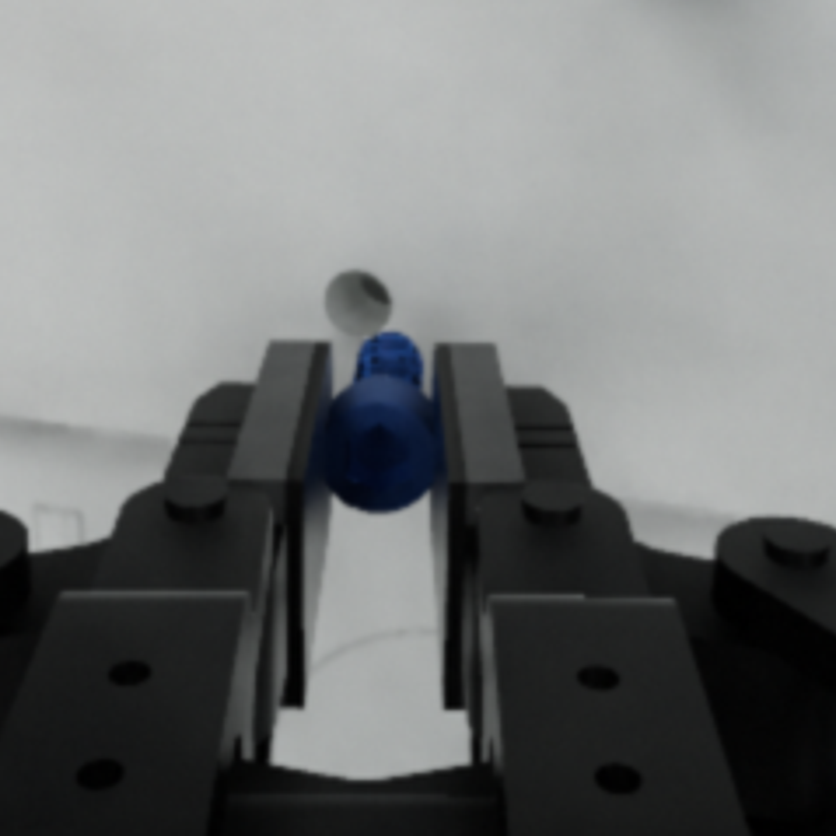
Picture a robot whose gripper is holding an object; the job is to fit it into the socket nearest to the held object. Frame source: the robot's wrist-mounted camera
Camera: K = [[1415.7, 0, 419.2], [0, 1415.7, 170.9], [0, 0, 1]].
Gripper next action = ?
Tilt the object's tail end 14° to the left, pivoting on its leading end. Move the object 7.2 mm to the left and 4.0 mm toward the top of the picture. Then slide it straight in.
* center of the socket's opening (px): [357, 304]
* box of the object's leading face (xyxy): [356, 330, 423, 393]
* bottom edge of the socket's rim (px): [357, 337]
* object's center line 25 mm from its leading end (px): [380, 447]
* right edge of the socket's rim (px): [390, 307]
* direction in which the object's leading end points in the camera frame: [0.02, -0.23, 0.97]
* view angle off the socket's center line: 25°
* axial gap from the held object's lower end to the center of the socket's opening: 8.9 mm
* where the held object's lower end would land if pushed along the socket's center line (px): [410, 339]
